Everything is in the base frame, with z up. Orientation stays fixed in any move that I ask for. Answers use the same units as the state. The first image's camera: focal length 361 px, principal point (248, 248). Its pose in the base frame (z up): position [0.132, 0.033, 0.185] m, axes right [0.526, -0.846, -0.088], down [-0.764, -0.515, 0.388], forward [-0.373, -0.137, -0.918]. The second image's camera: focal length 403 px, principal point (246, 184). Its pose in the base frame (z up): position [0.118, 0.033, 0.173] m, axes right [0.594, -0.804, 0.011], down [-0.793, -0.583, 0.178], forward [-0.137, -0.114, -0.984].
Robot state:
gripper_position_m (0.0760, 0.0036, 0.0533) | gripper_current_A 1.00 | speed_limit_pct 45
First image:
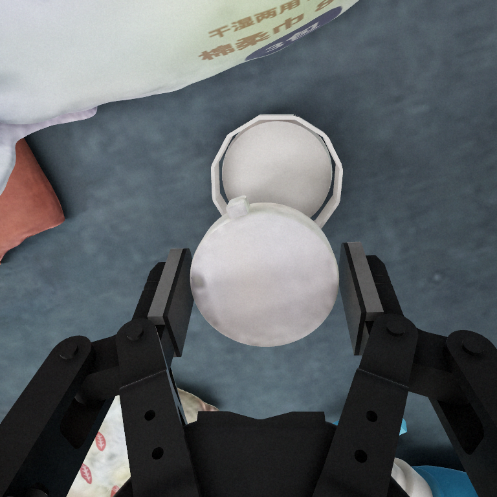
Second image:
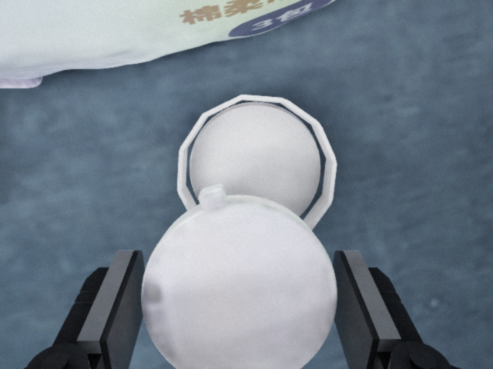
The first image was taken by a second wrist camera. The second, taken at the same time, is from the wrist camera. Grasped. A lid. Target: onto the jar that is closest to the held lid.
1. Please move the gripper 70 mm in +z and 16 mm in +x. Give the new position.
(0.0920, 0.0036, 0.1233)
